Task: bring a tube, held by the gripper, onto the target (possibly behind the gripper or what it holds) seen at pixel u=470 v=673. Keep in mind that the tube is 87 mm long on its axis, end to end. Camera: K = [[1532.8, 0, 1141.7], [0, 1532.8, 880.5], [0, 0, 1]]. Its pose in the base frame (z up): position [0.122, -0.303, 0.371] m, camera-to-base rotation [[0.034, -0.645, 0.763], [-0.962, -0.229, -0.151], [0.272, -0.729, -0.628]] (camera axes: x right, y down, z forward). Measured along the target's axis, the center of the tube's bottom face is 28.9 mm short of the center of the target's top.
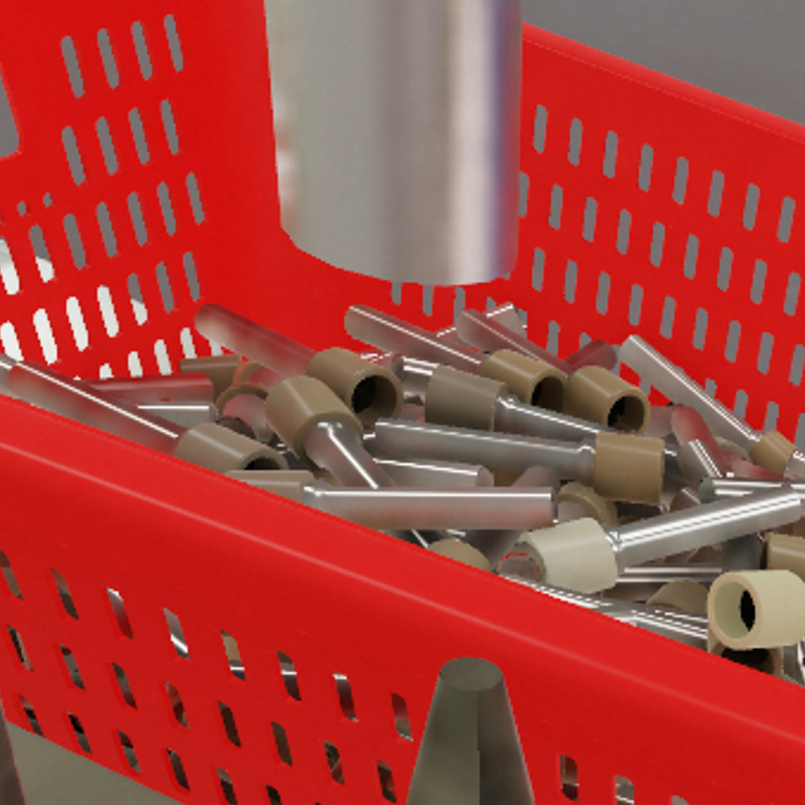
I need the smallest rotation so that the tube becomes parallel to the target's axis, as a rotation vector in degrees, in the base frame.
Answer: [0, -1, 0]
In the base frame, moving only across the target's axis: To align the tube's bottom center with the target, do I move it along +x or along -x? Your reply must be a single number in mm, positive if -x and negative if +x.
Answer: +0.4
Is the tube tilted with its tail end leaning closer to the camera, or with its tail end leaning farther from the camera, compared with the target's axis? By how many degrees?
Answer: Farther, 1.4°
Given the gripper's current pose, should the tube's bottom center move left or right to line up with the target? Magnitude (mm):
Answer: Right, 3.3 mm
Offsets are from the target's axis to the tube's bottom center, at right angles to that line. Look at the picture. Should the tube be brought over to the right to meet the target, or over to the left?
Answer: right
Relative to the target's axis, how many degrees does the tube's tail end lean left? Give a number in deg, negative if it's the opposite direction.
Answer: -0.1
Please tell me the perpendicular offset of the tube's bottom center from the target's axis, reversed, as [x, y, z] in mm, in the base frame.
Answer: [-0.4, -3.7, 0.0]
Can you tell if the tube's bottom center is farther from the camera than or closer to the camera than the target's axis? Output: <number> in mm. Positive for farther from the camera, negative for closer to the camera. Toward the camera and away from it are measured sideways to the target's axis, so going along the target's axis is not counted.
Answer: +1.7
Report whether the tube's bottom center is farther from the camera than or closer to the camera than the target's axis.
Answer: Farther
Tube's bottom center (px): (404, 240)
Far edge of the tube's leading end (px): (404, 200)
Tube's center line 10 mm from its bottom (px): (398, 51)
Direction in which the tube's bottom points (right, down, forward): [-0.27, 0.75, 0.61]
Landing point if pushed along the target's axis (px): (416, 656)
